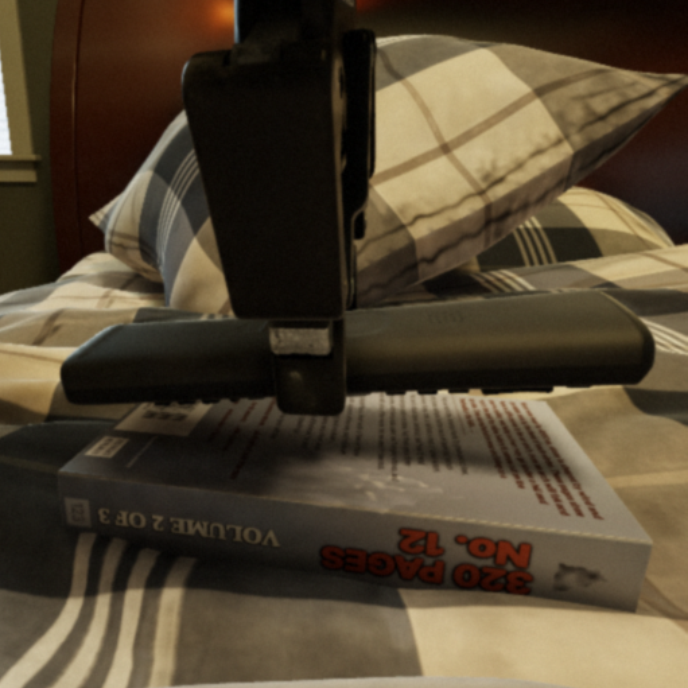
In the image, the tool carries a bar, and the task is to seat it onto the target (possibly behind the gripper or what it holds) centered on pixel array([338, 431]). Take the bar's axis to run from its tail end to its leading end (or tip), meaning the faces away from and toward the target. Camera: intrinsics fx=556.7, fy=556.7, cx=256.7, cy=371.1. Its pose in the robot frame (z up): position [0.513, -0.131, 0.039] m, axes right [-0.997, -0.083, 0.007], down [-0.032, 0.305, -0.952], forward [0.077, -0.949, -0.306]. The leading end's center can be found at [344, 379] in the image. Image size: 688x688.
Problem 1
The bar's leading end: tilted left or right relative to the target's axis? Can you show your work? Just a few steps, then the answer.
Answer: Leading end at [344, 379]
10 mm back along its center line: [342, 353]
If it were straight, that would be at [345, 353]
The difference has a component of 3.8 px left
At about 2.85 px/mm, that's 3.8 / 2.85 = 1.3 mm
Its tail end leans asin(1.3 / 10) = 7° that way, so its leading end points right
So: Right
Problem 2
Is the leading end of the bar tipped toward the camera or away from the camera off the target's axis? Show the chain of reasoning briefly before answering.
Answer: If it were straight, the bar would be seen about 72° from end-on
It's seen about 66° from end-on
Its tail end leans 72 - 66 = 6° toward the camera, so its leading end points away from the camera
So: Away
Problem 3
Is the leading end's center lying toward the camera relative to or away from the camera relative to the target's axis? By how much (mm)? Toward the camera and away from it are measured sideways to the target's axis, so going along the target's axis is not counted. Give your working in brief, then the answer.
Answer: Leading end at [344, 379], target at [338, 431]
Gap along the axis ≈ 21.3 mm
Pushed straight on, it lands at [341, 433]
Its miss has a component of 2.4 px toward the camera
Scale that way ≈ 1.08 px/mm
Offset = 2.4 / 1.08 = 2.2 mm
So: Toward, 2.2 mm
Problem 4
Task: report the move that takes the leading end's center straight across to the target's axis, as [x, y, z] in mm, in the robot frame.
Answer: [1.0, -2.3, 0.0]
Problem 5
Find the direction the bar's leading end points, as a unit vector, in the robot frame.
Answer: [-0.14, -0.08, -0.99]
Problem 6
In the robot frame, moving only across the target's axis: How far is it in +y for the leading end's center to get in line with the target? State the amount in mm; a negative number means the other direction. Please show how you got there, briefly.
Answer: Move right ≈ -1.2 mm, along [-1.00, 0.08, 0.00]
Move away from the camera ≈ 2.2 mm, along [-0.08, -1.00, 0.00]
y: -1.2 × 0.08 + 2.2 × -1.0 = -2.3 mm
So: -2.3
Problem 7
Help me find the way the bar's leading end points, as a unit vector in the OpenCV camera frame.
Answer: [0.14, 0.92, 0.37]
